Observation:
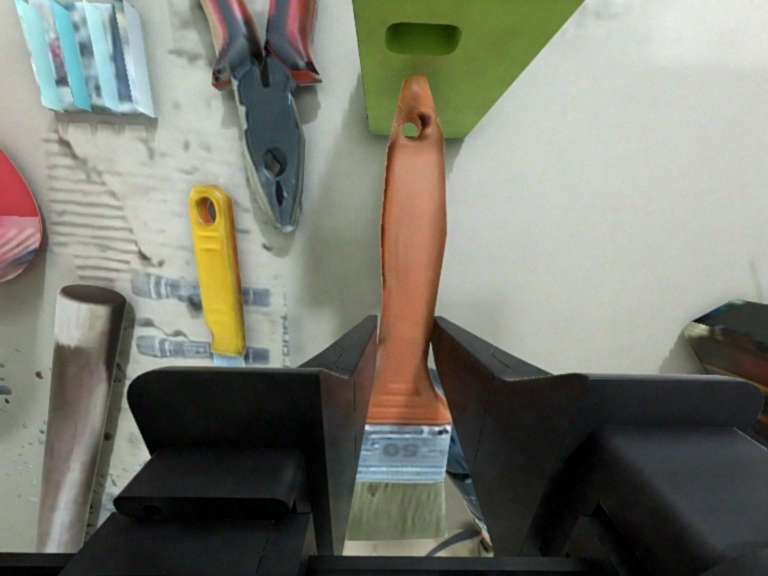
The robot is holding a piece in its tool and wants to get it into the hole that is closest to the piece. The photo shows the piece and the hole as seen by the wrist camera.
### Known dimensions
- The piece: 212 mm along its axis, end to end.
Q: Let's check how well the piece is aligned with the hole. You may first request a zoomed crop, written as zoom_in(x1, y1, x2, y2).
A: zoom_in(220, 0, 540, 320)
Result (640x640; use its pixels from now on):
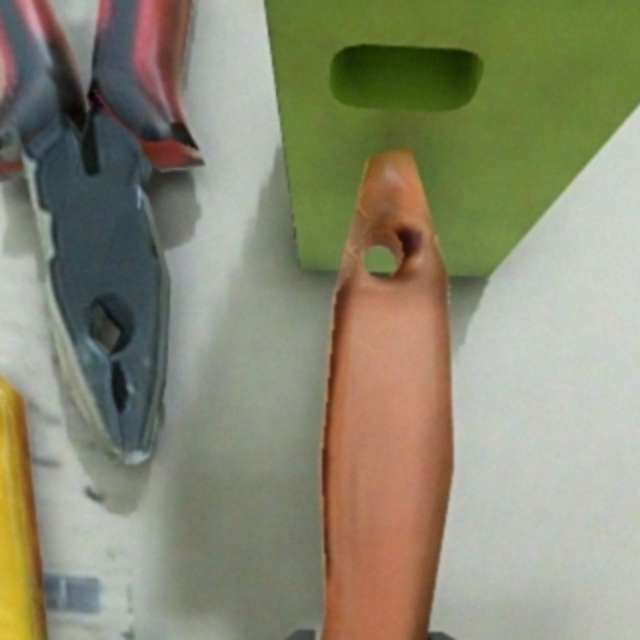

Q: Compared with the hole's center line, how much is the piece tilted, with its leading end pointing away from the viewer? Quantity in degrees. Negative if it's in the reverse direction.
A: 1

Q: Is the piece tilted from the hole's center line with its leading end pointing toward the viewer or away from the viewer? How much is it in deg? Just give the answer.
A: 1° away

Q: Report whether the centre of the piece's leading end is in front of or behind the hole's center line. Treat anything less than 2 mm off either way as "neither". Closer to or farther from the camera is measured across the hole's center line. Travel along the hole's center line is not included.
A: Behind

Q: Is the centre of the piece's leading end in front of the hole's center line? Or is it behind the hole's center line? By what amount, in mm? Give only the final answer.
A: 11 mm behind

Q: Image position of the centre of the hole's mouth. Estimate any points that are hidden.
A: x=404, y=80

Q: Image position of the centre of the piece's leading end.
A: x=397, y=152

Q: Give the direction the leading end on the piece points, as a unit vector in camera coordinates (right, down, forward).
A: [0.04, -0.98, -0.21]

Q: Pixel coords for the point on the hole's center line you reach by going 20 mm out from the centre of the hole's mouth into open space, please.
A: x=395, y=227

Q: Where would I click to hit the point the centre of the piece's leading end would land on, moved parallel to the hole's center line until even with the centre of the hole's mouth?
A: x=399, y=129

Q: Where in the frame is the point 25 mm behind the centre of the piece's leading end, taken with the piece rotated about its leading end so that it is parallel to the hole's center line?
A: x=388, y=306
